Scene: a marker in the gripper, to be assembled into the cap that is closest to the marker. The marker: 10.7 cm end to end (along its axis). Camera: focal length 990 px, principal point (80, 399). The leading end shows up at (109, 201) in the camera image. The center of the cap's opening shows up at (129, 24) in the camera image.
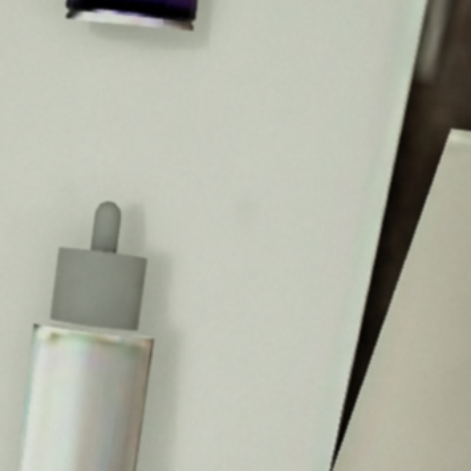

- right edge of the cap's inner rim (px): (183, 30)
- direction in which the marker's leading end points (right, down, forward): [0.13, -0.99, -0.11]
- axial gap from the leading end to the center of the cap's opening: 17.1 mm
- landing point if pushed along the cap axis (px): (128, 24)
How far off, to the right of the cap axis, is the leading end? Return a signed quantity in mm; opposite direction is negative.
-0.1
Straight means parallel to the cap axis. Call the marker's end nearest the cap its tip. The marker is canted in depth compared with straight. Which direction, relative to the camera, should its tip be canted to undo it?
Toward the camera
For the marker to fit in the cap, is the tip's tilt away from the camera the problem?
Yes
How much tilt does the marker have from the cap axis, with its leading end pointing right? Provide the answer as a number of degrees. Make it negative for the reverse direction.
1
